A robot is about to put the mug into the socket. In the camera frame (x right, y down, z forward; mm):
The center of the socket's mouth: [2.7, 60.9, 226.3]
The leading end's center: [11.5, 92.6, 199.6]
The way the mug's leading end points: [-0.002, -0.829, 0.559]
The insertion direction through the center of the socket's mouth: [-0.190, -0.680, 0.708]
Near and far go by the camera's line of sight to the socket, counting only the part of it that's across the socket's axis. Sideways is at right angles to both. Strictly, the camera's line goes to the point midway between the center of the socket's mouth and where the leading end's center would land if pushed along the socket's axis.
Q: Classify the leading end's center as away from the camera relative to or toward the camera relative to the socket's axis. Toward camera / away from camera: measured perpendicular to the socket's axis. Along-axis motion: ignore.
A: away
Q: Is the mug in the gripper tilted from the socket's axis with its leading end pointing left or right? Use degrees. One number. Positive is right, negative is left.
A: 12
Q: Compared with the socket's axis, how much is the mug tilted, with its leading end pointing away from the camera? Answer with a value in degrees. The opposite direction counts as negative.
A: -11
